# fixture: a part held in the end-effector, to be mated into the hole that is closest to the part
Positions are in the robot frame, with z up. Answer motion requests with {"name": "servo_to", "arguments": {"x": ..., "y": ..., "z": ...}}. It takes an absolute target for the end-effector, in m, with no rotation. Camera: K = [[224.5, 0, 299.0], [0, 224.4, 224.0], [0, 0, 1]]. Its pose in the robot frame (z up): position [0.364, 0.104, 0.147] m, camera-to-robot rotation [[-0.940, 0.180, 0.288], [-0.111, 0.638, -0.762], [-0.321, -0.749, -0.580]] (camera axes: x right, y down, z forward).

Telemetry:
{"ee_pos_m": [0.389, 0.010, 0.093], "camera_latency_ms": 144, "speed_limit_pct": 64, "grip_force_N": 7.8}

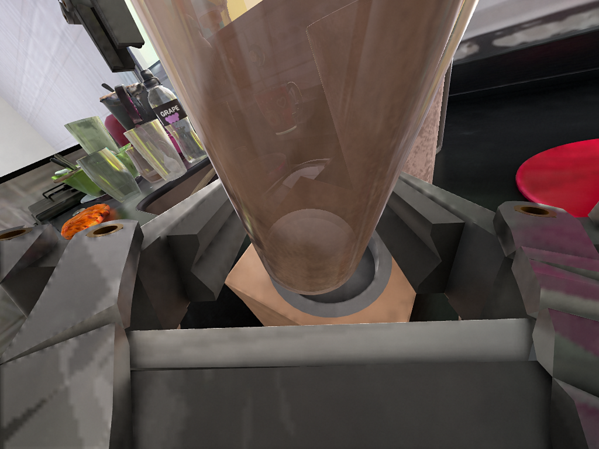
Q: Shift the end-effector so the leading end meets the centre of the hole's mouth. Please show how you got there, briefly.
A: Now at [0.389, 0.010, 0.093]
Move by [-0.008, -0.002, -0.007]
x: 0.389 - 0.008 = 0.381
y: 0.010 - 0.002 = 0.008
z: 0.093 - 0.007 = 0.086
So: {"name": "servo_to", "arguments": {"x": 0.381, "y": 0.008, "z": 0.086}}

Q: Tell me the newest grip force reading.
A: 7.8 N

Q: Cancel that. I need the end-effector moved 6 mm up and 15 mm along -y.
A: {"name": "servo_to", "arguments": {"x": 0.389, "y": -0.005, "z": 0.099}}
